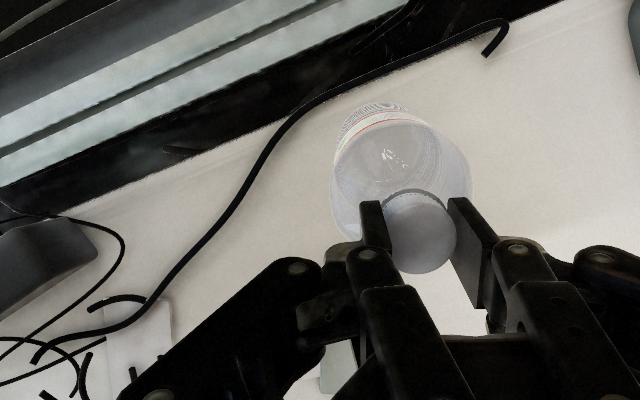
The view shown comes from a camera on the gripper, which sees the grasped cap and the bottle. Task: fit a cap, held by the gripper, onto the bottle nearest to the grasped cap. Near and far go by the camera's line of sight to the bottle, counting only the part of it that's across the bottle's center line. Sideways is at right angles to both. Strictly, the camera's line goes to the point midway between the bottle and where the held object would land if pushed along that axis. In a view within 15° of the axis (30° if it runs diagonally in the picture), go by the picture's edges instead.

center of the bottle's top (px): (409, 215)
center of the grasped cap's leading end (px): (410, 224)
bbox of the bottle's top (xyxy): [379, 186, 439, 244]
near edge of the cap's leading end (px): (396, 190)
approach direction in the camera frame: [0.06, -0.27, 0.96]
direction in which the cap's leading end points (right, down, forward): [0.01, -0.28, 0.96]
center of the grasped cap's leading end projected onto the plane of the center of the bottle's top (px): (405, 212)

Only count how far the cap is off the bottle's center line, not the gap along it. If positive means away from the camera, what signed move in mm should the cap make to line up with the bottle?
+1.9 mm

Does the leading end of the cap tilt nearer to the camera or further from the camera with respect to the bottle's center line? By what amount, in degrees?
nearer, 1 degree

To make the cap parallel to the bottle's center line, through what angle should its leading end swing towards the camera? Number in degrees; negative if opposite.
-1
